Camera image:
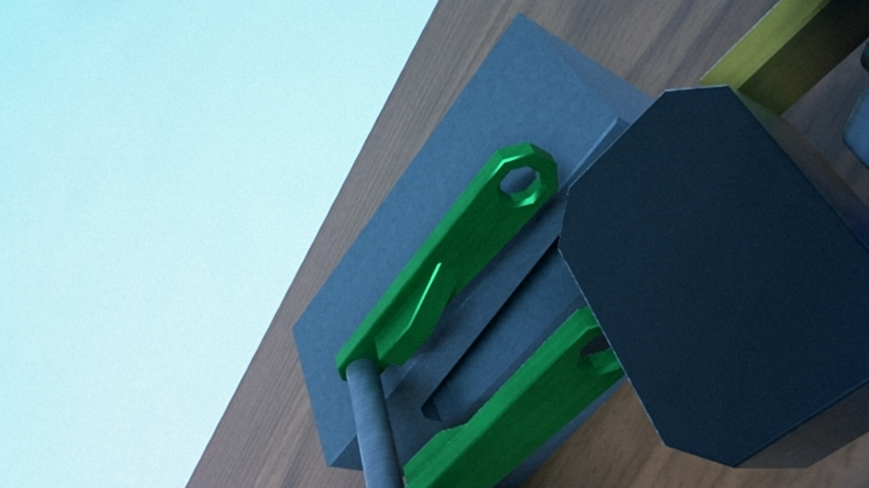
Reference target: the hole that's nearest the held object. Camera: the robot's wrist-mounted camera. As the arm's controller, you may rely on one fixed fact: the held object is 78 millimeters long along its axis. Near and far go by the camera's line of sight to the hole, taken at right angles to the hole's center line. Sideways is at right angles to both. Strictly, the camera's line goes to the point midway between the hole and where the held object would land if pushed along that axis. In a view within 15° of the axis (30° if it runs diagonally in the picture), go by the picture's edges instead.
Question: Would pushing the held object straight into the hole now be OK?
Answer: No. Swing the held object's back end 5 degrees right, pivoting on its leading end. Move the held object 11 mm right and 35 mm to the far side. Then guide it straight in.
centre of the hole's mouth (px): [518, 324]
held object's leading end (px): [434, 268]
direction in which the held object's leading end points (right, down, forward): [-0.22, -0.65, 0.73]
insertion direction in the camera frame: [-0.31, -0.63, 0.71]
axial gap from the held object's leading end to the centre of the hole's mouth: 4 mm
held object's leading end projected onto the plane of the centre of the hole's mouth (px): [427, 255]
